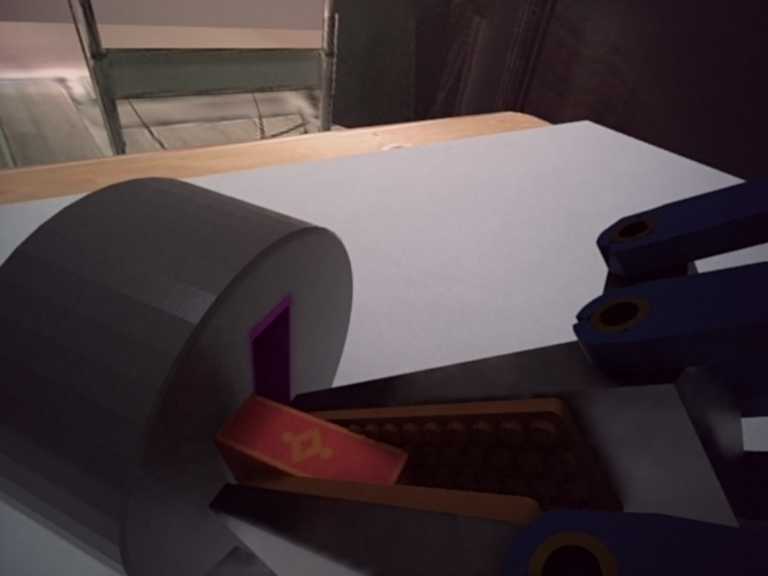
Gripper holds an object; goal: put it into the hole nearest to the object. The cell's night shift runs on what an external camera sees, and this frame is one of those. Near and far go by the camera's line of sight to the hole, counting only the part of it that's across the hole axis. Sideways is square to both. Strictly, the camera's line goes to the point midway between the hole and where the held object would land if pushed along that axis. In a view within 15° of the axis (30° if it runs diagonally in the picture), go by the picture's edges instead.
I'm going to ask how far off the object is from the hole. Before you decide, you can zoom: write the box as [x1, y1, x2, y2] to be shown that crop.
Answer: [20, 136, 460, 576]
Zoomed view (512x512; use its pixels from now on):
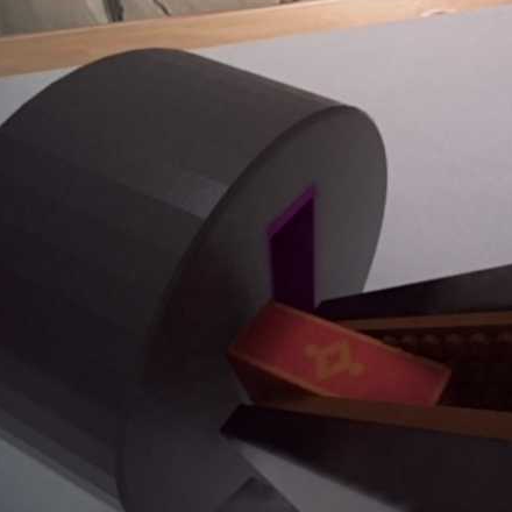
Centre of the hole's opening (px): (296, 306)
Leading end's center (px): (287, 403)
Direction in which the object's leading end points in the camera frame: [-0.88, -0.18, 0.44]
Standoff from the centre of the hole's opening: 6.8 mm
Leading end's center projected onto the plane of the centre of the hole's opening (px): (254, 386)
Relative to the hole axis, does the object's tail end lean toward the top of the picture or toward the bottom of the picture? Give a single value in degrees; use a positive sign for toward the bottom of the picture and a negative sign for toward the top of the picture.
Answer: -2
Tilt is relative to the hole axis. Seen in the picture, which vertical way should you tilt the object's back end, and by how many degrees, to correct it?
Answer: Down, 2°
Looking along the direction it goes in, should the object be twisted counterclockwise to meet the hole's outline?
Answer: No.
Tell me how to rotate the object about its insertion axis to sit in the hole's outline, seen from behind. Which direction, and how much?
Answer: Clockwise, 6 degrees
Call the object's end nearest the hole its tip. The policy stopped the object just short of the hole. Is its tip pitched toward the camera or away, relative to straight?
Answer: Its tip is pitched away from the camera.
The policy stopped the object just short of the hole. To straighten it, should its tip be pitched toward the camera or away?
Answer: Its tip should be pitched toward the camera.
